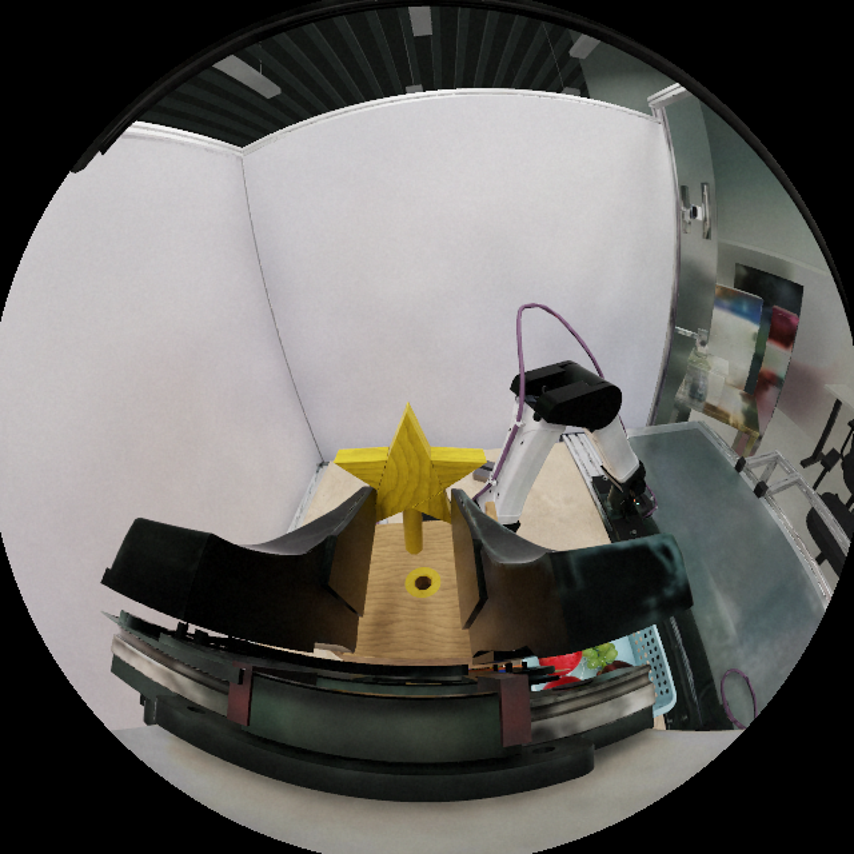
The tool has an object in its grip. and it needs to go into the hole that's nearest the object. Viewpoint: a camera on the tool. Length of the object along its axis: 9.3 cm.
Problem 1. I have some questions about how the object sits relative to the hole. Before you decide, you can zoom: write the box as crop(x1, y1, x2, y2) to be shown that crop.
crop(350, 490, 490, 630)
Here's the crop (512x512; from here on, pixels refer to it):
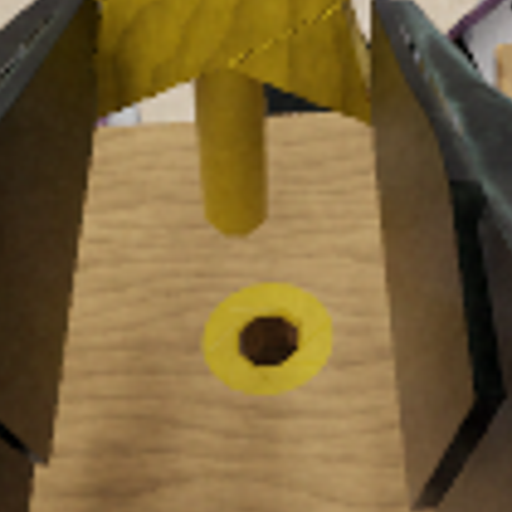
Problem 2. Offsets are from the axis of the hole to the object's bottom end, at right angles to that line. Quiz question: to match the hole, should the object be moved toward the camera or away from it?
Toward it
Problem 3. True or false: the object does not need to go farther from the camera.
True
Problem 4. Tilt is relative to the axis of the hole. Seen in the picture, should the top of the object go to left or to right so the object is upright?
left
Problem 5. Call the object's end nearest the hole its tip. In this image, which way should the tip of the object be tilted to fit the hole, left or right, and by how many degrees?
Right, 7.9 degrees
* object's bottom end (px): (236, 219)
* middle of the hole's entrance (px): (267, 337)
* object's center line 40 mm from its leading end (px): (226, 43)
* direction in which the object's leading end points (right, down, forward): [0.01, 0.87, 0.49]
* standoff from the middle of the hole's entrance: 33.7 mm
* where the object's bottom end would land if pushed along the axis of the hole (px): (266, 317)
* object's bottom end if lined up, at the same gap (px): (237, 241)
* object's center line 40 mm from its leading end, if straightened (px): (189, 56)
